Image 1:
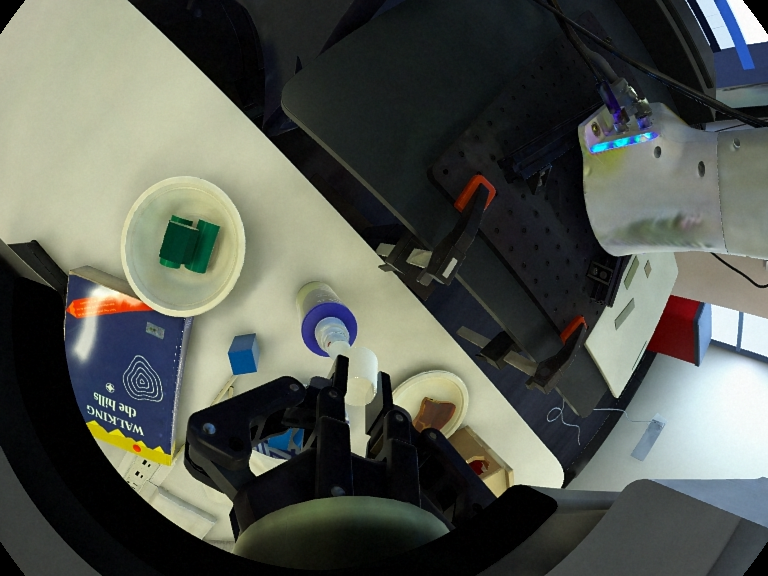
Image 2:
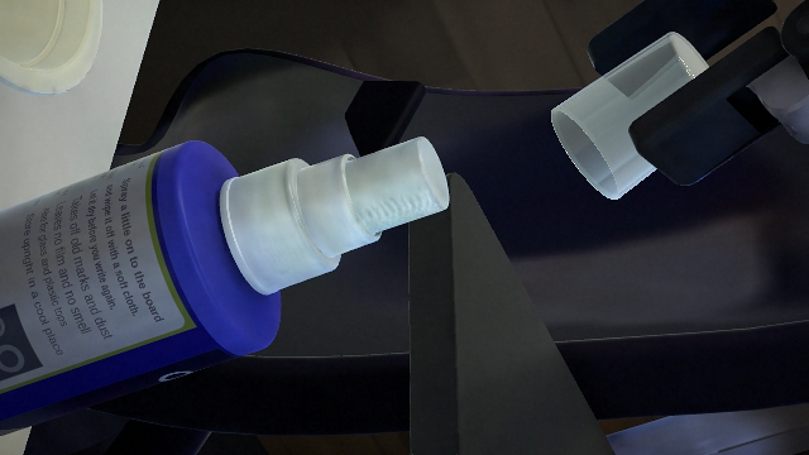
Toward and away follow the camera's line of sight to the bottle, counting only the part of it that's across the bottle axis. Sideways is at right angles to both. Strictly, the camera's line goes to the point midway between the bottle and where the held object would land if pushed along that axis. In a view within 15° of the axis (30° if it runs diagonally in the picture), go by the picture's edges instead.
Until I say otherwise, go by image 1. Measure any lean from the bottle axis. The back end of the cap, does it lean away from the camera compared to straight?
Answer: Yes
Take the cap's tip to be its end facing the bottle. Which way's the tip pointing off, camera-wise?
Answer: Toward the camera.
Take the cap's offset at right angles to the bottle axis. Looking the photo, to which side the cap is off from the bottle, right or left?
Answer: Right
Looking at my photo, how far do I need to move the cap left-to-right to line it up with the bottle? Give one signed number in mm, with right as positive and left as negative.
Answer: -7.6 mm
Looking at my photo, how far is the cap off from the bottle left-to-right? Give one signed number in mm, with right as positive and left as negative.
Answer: +7.6 mm
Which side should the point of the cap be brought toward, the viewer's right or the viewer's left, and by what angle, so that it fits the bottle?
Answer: The viewer's left, 17°
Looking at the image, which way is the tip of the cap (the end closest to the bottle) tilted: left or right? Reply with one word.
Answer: right
